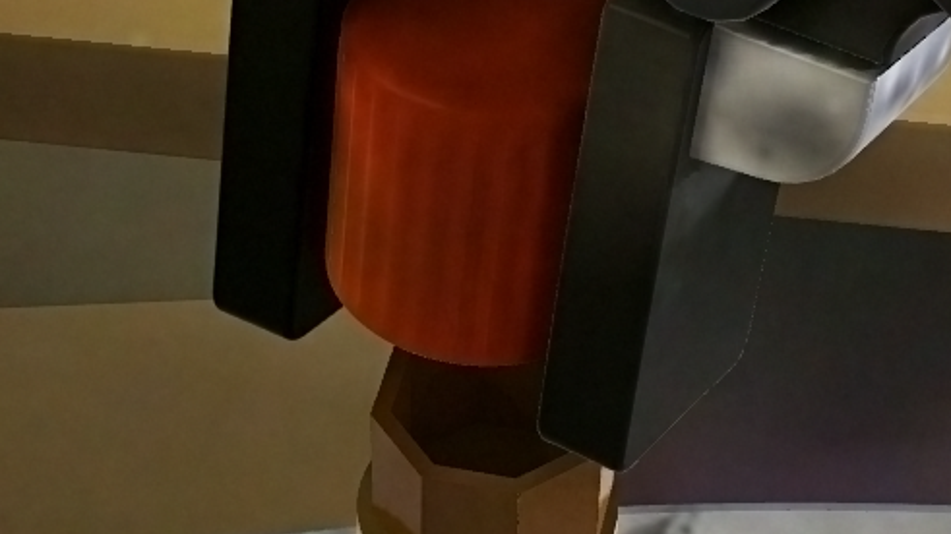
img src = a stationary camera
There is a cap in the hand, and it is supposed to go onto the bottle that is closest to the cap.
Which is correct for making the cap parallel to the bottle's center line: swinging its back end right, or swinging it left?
Left
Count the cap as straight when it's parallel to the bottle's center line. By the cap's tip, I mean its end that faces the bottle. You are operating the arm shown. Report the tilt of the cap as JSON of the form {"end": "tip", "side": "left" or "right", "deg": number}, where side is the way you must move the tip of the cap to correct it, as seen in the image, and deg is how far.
{"end": "tip", "side": "right", "deg": 2}
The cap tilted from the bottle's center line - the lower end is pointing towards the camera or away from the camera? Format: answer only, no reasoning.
Towards
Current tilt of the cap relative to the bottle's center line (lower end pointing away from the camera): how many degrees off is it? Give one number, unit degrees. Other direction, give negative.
-4
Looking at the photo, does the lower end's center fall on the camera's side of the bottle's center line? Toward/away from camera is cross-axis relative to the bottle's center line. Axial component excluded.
No
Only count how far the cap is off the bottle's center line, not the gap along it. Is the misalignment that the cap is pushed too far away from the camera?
Yes
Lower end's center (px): (479, 261)
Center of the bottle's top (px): (495, 397)
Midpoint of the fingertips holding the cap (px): (480, 333)
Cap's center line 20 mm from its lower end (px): (491, 42)
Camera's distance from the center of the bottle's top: 20.1 cm
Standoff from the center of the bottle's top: 9 mm
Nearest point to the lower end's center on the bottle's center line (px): (498, 309)
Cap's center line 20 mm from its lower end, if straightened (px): (483, 55)
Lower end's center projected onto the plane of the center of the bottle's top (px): (477, 348)
